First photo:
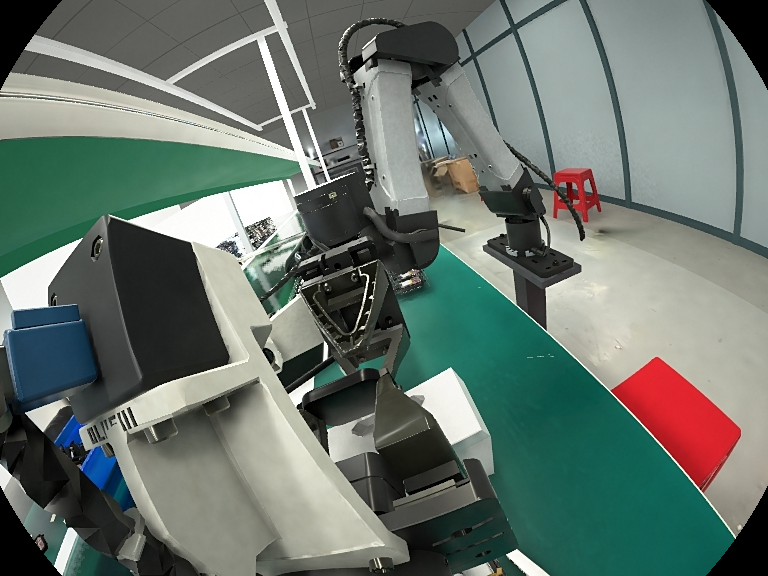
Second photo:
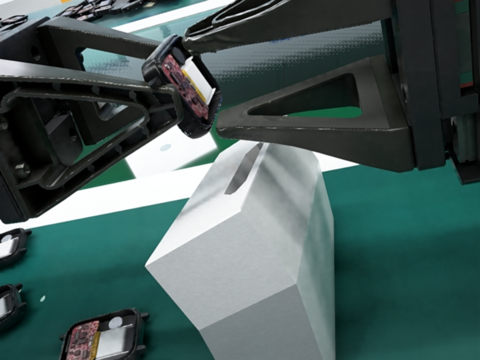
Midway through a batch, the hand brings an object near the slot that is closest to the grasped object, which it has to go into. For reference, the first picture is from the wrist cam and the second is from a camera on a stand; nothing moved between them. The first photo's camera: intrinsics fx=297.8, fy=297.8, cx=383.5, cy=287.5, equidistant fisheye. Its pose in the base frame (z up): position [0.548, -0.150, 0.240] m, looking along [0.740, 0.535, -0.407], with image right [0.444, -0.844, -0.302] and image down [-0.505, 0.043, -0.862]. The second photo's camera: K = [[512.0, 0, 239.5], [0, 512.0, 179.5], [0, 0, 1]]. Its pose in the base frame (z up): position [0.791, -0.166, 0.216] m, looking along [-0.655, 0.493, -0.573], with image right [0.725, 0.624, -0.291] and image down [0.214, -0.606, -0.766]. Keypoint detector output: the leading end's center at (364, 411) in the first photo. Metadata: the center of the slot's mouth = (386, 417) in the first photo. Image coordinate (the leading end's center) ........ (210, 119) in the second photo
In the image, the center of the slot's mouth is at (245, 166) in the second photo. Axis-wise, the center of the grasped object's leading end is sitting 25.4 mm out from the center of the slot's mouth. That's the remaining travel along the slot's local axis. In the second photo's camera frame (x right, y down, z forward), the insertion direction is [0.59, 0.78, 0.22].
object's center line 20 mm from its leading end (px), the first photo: (349, 399)
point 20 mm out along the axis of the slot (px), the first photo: (371, 410)
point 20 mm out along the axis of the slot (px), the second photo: (218, 130)
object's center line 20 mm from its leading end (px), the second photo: (183, 82)
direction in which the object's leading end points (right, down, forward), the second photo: [0.56, 0.74, 0.37]
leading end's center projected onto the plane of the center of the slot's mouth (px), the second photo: (244, 165)
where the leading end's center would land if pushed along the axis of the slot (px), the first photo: (384, 419)

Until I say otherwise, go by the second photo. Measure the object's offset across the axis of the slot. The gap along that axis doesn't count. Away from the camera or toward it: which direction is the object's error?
Away from the camera.

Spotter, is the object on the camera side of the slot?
No

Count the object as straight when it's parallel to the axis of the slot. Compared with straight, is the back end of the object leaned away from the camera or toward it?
Toward the camera

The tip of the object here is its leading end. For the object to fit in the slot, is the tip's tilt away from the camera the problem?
Yes

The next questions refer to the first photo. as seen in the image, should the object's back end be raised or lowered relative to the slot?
it should be lowered.

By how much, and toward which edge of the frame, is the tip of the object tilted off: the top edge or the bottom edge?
8° toward the bottom edge
